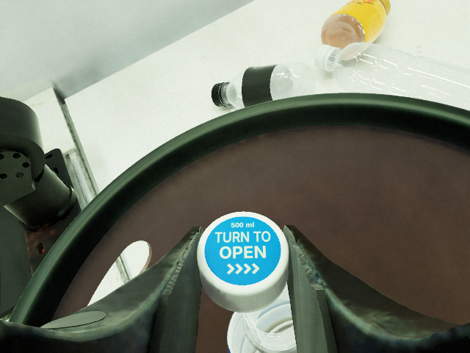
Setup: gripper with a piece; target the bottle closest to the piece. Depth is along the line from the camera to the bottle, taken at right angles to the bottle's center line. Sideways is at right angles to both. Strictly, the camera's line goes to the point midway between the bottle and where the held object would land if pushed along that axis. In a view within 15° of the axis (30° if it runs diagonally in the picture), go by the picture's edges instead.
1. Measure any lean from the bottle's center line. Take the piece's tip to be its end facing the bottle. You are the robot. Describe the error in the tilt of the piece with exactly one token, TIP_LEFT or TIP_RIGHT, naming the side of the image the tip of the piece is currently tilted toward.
TIP_LEFT
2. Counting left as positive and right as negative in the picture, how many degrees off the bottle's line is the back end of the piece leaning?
-10°
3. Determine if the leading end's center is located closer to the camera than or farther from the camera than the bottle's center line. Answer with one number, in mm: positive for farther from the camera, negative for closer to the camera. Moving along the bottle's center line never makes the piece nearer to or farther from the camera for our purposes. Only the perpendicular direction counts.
+7.5
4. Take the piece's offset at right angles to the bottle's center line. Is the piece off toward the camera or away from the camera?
away from the camera
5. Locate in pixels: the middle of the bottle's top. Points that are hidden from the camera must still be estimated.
(273, 303)
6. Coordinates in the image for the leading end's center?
(243, 269)
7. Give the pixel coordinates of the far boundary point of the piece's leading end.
(228, 233)
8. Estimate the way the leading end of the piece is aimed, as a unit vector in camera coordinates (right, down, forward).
[0.05, 0.62, 0.78]
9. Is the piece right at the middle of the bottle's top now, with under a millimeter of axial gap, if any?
no
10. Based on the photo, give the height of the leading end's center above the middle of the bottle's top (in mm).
21.1
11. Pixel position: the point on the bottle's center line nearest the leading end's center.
(263, 281)
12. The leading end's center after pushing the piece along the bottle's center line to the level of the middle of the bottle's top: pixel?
(255, 291)
